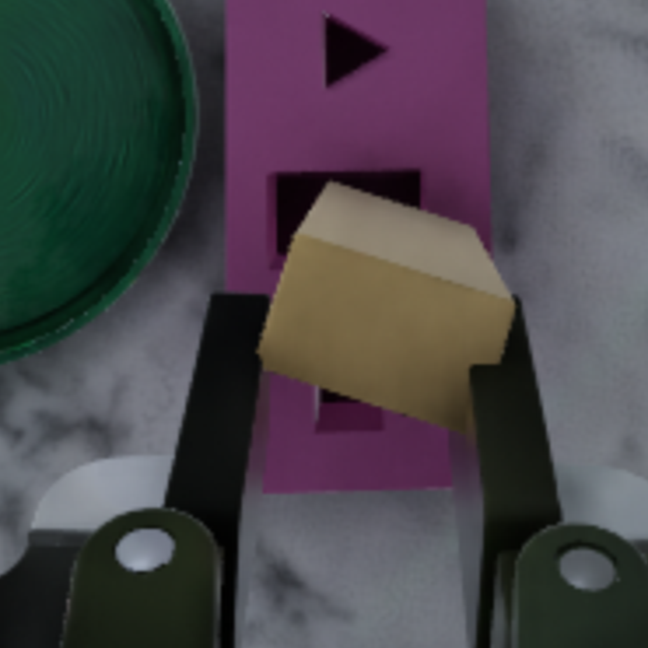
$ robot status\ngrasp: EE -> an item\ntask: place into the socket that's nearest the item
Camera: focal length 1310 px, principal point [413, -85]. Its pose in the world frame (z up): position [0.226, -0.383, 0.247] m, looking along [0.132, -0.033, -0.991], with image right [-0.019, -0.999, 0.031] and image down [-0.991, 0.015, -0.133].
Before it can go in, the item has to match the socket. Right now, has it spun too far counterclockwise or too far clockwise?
clockwise
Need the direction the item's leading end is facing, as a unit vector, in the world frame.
[0.01, -0.02, -1.00]
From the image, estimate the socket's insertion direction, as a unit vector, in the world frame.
[0.00, 0.00, -1.00]
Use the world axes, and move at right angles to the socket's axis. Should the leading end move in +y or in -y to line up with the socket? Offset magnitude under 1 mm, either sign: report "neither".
+y
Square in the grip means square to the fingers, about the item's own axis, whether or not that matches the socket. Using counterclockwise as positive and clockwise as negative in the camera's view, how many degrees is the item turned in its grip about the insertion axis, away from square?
-15°
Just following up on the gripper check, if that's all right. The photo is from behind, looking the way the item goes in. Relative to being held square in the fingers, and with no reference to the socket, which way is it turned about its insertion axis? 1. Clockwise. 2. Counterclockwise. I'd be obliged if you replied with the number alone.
1
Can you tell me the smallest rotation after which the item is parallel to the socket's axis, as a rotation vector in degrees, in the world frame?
[1, 0, 0]
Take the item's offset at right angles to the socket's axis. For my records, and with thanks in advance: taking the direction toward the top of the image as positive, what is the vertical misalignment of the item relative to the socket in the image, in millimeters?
-4 mm
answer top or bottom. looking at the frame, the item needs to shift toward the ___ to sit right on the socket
top
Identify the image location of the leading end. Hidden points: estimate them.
[387, 247]
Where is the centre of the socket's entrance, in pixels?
[346, 219]
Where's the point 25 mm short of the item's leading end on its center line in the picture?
[387, 269]
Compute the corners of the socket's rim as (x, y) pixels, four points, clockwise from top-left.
[266, 172], [424, 169], [426, 266], [267, 270]
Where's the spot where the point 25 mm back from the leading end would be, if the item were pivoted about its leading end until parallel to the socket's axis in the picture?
[389, 267]
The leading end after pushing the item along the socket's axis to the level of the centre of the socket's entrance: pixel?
[387, 246]
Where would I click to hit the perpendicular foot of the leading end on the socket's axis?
[346, 221]
